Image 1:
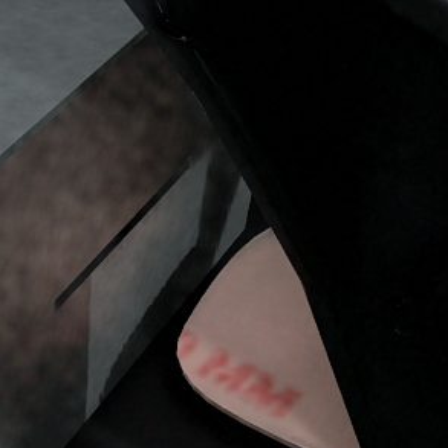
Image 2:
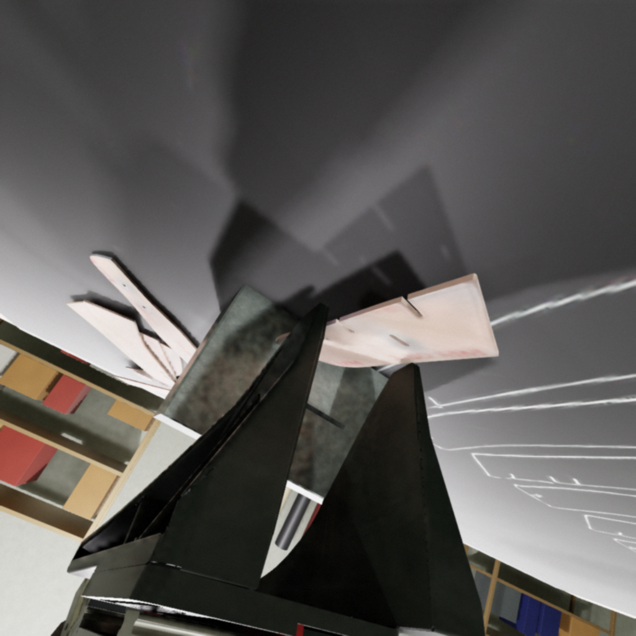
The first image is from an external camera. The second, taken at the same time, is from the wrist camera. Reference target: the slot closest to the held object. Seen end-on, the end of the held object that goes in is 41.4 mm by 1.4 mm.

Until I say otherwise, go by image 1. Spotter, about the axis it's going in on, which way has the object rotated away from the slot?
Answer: Counterclockwise
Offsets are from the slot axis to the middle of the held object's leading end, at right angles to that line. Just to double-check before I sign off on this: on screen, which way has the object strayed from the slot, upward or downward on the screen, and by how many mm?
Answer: Downward, 5 mm
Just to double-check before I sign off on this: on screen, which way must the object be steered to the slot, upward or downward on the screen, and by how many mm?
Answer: Upward, 5 mm
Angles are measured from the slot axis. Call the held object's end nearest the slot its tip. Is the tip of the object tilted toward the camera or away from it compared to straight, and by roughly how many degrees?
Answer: Away from the camera, 4°
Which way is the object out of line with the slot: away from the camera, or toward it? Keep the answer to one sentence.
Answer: It is out of line away from the camera.
